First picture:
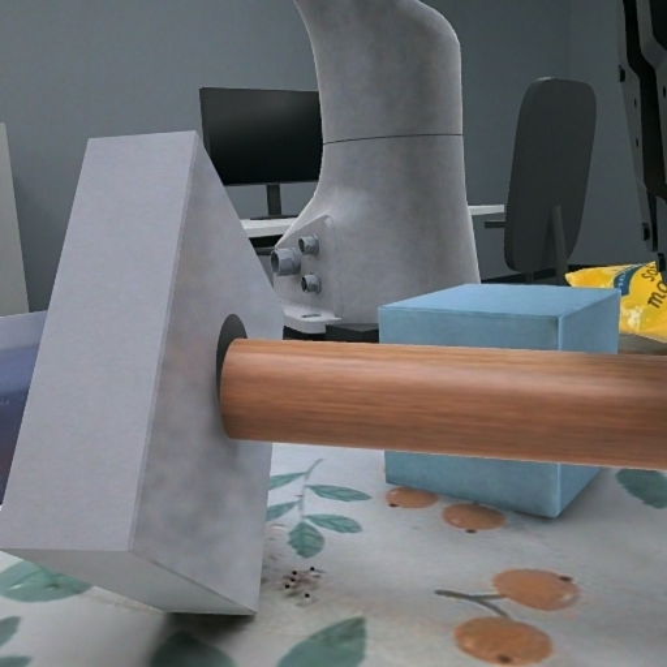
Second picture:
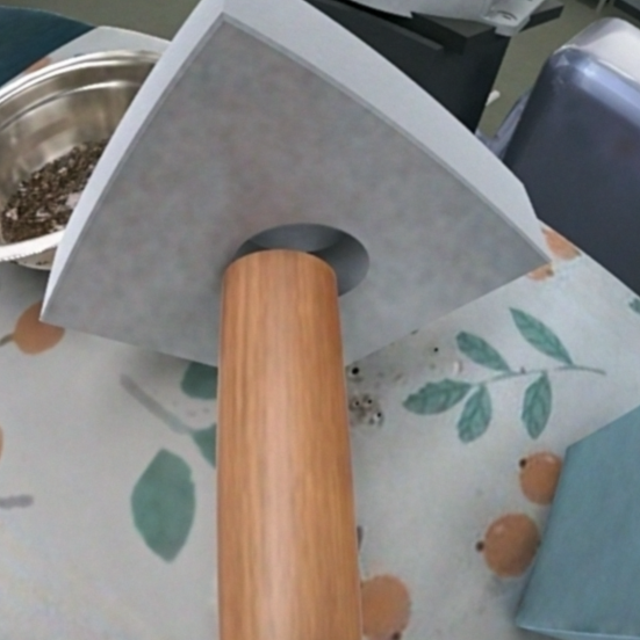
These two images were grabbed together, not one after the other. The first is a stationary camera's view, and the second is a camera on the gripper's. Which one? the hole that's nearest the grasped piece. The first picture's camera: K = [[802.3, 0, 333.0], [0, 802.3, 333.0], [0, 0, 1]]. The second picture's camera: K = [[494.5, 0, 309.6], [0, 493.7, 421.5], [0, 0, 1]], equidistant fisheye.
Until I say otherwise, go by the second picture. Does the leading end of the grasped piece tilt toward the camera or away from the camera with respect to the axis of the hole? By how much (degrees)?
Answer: toward, 4.1°
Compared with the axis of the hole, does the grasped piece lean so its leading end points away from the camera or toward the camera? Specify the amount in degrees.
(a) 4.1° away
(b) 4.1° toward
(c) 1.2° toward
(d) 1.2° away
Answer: b
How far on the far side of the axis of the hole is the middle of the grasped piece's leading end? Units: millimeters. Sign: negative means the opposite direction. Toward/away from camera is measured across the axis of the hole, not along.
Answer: 3.0
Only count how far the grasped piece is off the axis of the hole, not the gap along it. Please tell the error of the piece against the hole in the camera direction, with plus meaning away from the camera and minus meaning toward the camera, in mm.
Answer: +3.0 mm
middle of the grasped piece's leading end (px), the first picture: [234, 388]
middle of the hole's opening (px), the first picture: [234, 371]
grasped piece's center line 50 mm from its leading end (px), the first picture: [433, 400]
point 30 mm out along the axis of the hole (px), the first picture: [349, 369]
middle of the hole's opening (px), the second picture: [301, 268]
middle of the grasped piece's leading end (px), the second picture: [279, 280]
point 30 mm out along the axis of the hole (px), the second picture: [307, 392]
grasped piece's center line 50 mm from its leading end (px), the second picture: [284, 507]
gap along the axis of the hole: 1.1 mm
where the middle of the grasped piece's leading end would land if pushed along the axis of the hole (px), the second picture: [279, 276]
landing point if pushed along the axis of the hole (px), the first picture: [230, 388]
